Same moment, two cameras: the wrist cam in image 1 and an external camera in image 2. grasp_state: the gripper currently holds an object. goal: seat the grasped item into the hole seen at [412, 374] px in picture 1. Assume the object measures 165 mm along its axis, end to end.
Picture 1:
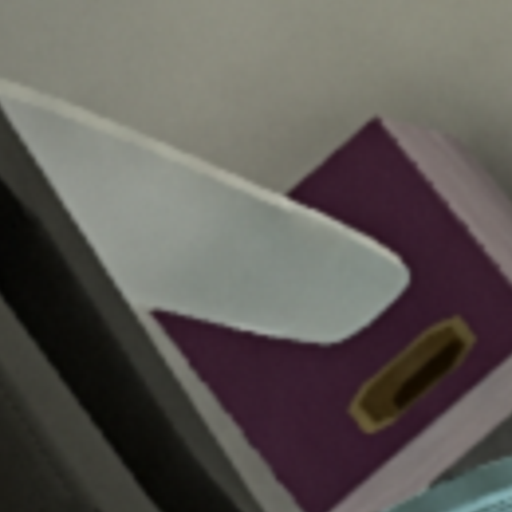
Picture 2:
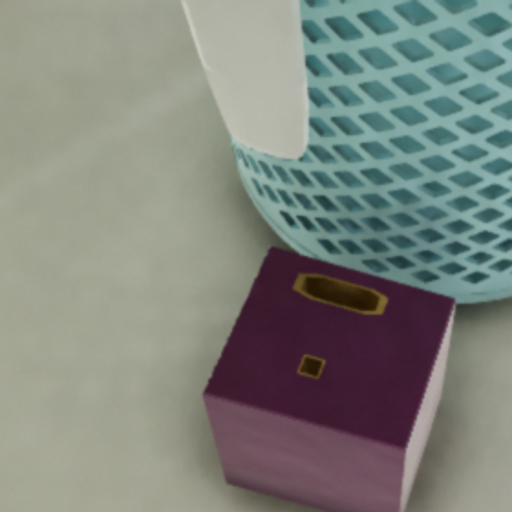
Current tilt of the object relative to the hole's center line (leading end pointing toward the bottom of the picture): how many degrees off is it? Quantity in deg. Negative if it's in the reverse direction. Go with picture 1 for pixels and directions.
7.5

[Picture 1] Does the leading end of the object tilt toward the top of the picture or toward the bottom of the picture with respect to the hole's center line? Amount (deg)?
down, 7.5 degrees

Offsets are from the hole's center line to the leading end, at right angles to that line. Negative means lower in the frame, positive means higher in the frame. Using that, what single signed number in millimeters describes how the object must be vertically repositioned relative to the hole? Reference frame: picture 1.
-6.3 mm

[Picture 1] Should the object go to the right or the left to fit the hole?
It should go to the left.
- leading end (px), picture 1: (374, 304)
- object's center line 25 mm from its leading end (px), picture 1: (250, 258)
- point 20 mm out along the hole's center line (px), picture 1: (355, 378)
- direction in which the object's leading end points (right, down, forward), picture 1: [0.34, 0.26, 0.90]
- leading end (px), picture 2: (271, 148)
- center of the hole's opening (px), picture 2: (340, 293)
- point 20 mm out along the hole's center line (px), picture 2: (339, 216)
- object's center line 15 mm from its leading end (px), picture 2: (255, 82)
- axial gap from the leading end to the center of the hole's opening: 32.7 mm
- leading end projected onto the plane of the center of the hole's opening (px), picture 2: (285, 287)
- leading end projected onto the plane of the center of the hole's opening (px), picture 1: (464, 307)

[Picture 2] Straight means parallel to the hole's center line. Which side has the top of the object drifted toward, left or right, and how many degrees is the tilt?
Left, 3.2°

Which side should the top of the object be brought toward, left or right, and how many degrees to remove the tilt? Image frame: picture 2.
Right, 3.2°

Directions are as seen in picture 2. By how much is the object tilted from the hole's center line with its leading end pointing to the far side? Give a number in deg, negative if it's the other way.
9.9

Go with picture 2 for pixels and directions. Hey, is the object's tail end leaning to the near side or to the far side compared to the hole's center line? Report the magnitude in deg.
near side, 9.9 degrees
